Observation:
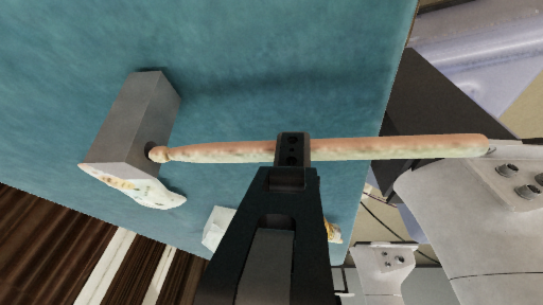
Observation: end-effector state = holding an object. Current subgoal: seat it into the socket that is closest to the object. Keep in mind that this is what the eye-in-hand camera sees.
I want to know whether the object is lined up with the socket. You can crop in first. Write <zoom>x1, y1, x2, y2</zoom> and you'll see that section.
<zoom>120, 90, 230, 200</zoom>
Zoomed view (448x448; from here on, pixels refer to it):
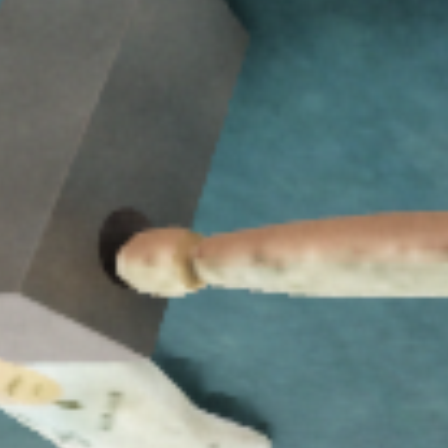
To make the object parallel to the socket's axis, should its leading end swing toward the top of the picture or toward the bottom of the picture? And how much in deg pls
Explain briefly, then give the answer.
Leading end at (122, 263)
50 mm back along its center line: (356, 255)
If it were straight, that would be at (363, 256)
The difference has a component of 1.3 px toward the top of the picture
At about 5.14 px/mm, that's 1.3 / 5.14 = 0.3 mm
Its tail end leans asin(0.3 / 50) = 0° that way
So: 0°
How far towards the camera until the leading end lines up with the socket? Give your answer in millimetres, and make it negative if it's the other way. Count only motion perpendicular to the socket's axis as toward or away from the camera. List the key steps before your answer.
Leading end at (122, 263), socket at (129, 247)
Gap along the axis ≈ 2.1 mm
Pushed straight in, it lands at (112, 263)
Its miss has a component of 17.5 px nearer to the camera
Scale that way ≈ 3.6 px/mm
Offset = 17.5 / 3.6 = 4.9 mm
So: -4.9
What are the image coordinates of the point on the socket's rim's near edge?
(98, 248)
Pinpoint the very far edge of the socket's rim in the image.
(157, 247)
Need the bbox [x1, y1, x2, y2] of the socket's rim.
[98, 207, 157, 288]
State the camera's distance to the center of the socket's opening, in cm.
18.5 cm
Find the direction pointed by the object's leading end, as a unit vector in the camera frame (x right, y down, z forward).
[-0.99, 0.03, 0.14]
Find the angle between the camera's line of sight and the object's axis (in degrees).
49°
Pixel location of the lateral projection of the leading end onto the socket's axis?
(139, 247)
